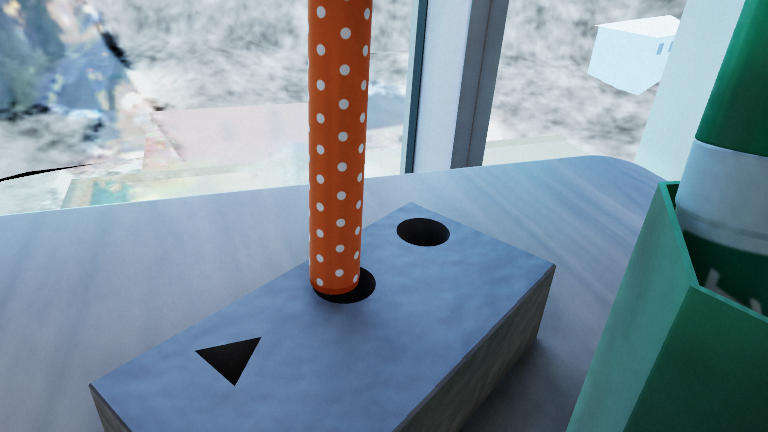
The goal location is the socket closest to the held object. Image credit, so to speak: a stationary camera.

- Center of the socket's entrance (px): (344, 282)
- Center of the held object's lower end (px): (334, 281)
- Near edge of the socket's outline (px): (344, 303)
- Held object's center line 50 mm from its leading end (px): (337, 109)
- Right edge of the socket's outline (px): (375, 282)
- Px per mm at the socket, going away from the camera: 2.2
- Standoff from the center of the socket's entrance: 1.0 mm
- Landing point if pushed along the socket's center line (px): (334, 284)
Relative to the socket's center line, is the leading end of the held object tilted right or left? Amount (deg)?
Left, 1°
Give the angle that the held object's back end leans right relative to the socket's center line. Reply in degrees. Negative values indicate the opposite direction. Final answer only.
1
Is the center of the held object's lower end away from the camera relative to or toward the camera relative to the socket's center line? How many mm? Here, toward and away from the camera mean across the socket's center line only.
Toward, 0.5 mm
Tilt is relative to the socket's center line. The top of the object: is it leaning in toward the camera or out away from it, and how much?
Out away from the camera, 3 degrees
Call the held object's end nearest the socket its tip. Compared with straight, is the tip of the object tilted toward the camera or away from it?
The tip is tilted 3° toward the camera.
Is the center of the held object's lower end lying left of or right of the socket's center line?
Left
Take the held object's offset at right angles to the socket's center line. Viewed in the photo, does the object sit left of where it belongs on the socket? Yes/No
Yes
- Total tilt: 3°
